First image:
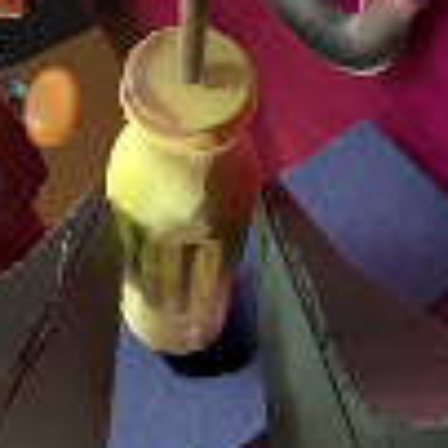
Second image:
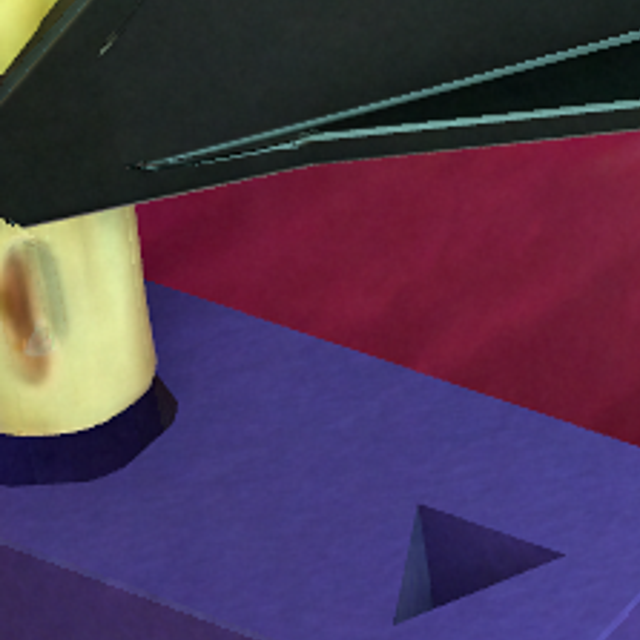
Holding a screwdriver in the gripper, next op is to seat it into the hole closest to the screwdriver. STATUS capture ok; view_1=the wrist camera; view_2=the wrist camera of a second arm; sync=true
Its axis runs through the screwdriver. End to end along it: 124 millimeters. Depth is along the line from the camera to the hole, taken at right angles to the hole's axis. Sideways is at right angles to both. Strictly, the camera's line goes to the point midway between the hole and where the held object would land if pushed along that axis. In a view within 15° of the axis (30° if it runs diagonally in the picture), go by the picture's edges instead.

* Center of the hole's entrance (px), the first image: [207, 324]
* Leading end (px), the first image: [175, 308]
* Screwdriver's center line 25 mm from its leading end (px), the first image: [179, 242]
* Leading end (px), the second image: [64, 395]
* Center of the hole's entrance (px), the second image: [66, 419]
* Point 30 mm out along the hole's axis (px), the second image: [10, 175]
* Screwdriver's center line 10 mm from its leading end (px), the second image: [45, 306]
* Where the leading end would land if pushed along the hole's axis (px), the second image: [76, 447]
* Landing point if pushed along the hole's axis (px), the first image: [179, 324]
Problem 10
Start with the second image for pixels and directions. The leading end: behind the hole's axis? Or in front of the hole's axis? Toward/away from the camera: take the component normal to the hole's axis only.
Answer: In front
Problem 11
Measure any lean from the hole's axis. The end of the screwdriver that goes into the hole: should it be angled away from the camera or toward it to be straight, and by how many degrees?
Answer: Away from the camera, 8°
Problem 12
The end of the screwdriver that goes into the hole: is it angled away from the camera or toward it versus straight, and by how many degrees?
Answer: Toward the camera, 8°
